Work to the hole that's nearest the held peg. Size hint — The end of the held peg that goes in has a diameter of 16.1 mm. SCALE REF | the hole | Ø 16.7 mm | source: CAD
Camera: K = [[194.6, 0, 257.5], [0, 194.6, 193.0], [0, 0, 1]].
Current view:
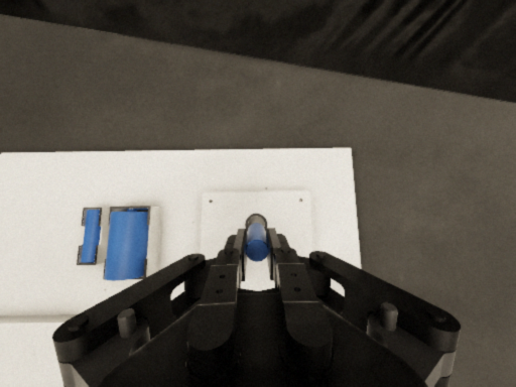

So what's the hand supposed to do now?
Tilt the held peg's tail end 14° toward the top of the picture, pivoting on its leading end. Shift the held peg 5.7 mm toward the top of the picture. Then guide it straight in.
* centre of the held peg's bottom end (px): (256, 230)
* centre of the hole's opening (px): (256, 224)
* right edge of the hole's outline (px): (264, 224)
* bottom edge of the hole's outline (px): (256, 233)
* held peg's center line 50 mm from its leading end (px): (256, 250)
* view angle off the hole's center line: 1°
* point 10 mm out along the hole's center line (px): (256, 224)
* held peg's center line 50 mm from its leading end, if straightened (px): (255, 233)
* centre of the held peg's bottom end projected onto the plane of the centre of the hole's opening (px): (256, 230)
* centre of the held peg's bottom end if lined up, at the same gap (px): (256, 224)
